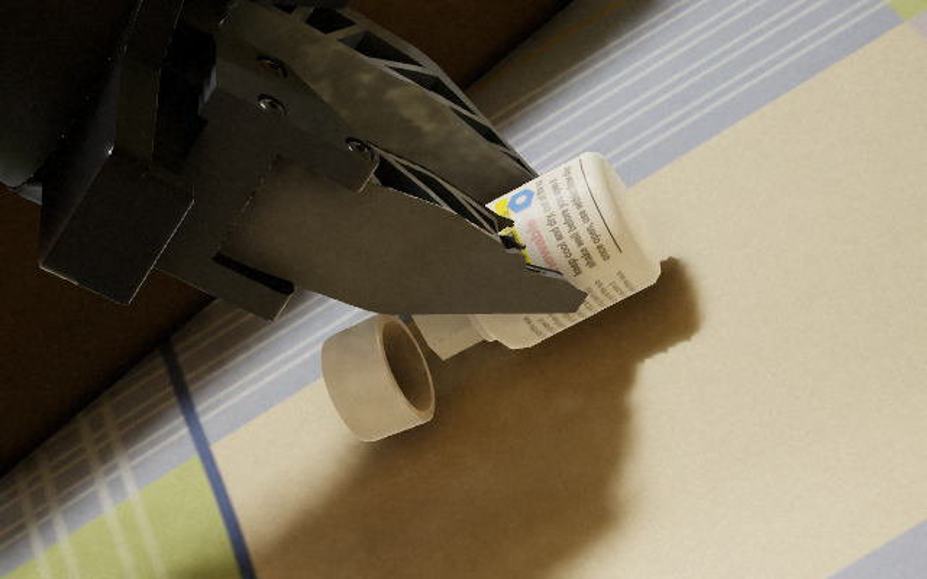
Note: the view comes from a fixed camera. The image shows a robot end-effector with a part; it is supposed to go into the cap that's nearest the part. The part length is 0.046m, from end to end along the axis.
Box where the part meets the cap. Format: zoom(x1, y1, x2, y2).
zoom(280, 110, 660, 490)
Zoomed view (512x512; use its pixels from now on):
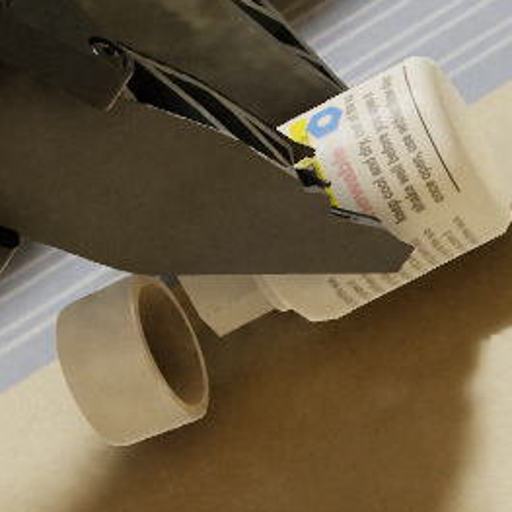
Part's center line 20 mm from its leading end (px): (314, 219)
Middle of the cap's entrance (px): (171, 344)
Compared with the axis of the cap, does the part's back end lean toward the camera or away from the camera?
Away
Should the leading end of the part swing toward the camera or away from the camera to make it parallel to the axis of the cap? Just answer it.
Away
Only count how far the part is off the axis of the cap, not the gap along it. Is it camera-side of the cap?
No.
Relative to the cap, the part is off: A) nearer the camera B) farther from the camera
B
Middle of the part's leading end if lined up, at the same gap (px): (206, 329)
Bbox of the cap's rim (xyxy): [138, 282, 203, 405]
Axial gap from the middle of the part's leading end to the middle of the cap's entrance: 5.7 mm
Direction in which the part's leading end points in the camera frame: [-0.87, 0.45, 0.20]
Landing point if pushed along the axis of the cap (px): (160, 295)
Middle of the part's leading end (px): (194, 281)
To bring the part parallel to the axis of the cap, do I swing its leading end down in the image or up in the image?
Up
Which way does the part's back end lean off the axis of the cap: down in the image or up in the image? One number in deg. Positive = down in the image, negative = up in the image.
-5
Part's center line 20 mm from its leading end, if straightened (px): (315, 230)
